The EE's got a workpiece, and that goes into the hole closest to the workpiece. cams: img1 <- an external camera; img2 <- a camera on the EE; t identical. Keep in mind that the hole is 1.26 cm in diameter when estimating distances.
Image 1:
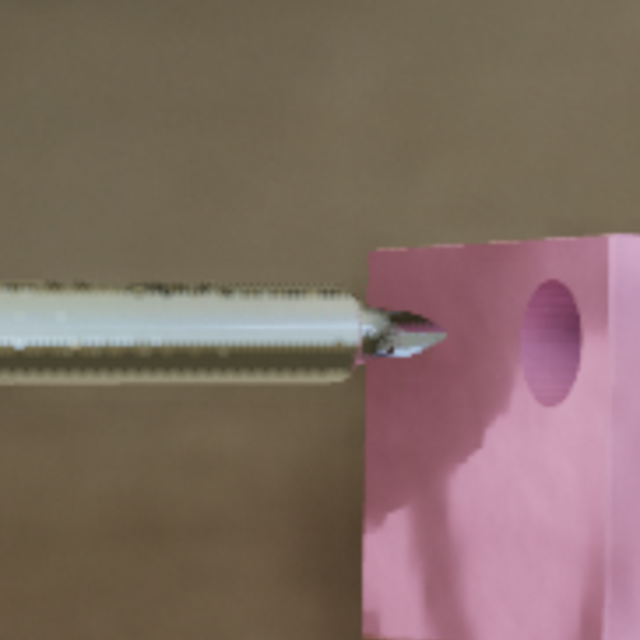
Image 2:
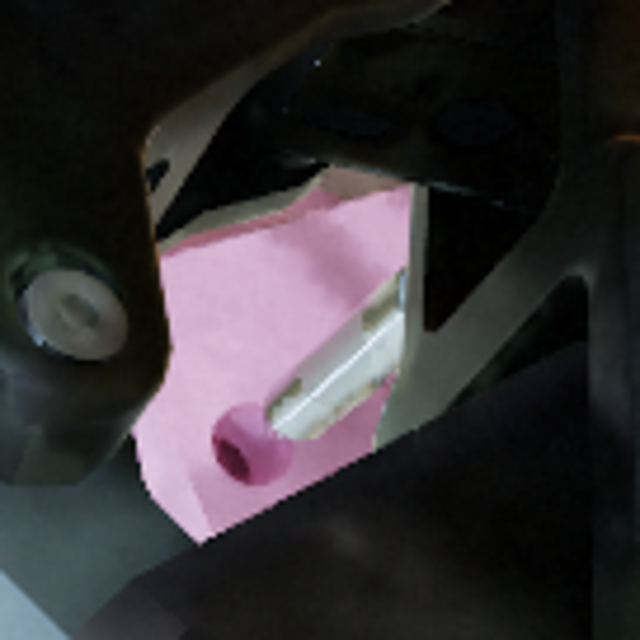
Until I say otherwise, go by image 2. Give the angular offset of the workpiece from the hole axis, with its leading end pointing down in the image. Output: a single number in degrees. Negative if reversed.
1
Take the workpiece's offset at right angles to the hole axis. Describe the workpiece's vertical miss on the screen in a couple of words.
Too far down
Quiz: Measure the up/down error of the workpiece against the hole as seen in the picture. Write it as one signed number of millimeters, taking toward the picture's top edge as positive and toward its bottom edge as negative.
-2 mm
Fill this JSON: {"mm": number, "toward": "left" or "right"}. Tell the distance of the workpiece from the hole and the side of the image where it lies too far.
{"mm": 2, "toward": "left"}
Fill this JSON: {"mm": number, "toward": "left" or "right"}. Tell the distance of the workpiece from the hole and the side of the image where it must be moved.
{"mm": 2, "toward": "right"}
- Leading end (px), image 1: [444, 333]
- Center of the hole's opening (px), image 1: [551, 343]
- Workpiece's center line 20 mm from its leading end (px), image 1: [258, 332]
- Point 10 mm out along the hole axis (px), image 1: [461, 340]
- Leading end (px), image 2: [269, 430]
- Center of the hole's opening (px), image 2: [253, 444]
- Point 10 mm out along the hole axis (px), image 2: [277, 426]
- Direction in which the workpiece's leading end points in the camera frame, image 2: [-0.45, 0.48, 0.75]
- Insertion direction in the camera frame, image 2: [-0.47, 0.46, 0.75]
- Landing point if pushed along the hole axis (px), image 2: [237, 454]
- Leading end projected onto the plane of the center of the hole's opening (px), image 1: [565, 336]
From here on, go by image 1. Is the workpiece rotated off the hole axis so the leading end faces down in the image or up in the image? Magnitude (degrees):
1° up
